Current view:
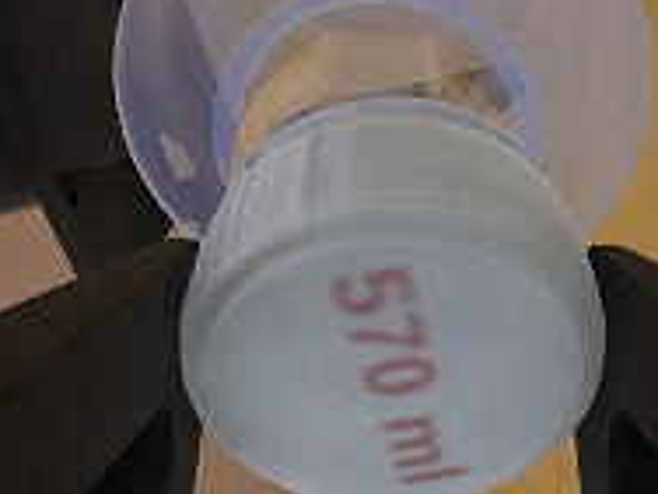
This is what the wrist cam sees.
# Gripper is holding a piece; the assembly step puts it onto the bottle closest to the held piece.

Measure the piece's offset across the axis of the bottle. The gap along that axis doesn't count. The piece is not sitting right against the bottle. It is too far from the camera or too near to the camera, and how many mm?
Too far from the camera, by 2.8 mm.

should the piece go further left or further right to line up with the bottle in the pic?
further left

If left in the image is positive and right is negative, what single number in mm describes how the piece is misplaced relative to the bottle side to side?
-2.1 mm

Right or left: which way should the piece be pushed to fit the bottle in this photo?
It should be pushed to the left.

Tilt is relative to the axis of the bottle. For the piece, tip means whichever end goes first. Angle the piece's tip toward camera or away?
away
